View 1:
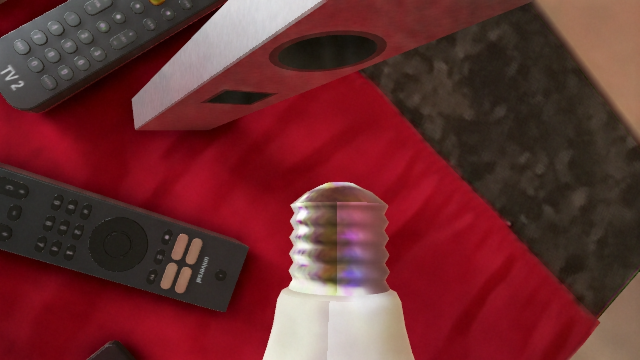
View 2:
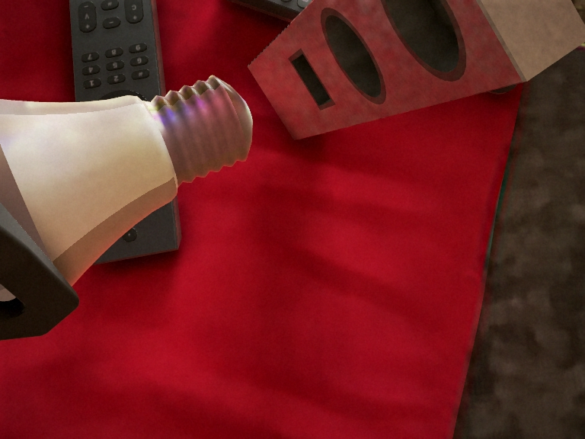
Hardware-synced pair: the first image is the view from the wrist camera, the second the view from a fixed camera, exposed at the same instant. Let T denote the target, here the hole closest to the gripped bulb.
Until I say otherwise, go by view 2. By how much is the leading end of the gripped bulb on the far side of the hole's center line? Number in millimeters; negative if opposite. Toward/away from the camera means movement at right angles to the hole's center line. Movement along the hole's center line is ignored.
-4

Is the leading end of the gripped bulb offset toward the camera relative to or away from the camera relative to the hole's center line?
Toward

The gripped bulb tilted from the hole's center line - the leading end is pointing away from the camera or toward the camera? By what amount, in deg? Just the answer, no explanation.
Away, 4°

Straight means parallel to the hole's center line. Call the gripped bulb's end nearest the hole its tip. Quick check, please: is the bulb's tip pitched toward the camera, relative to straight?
No

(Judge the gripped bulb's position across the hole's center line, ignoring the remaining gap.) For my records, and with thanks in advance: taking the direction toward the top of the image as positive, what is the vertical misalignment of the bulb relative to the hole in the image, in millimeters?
+3 mm

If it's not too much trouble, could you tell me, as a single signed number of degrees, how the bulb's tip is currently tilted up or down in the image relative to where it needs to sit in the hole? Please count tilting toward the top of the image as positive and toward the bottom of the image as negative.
-11°

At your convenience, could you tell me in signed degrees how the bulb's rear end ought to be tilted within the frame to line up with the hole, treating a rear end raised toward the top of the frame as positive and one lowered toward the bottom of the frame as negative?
-11°
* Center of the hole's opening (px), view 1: (327, 54)
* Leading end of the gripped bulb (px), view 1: (339, 184)
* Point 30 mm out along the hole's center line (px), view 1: (337, 159)
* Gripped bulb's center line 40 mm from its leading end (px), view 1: (338, 339)
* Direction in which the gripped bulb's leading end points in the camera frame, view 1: [0.01, -0.99, 0.16]
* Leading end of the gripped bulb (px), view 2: (246, 111)
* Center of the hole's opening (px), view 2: (352, 57)
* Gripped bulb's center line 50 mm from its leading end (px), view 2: (81, 174)
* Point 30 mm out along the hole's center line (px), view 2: (270, 110)
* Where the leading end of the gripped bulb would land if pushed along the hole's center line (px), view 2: (349, 45)
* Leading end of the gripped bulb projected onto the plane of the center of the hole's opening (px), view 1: (326, 48)
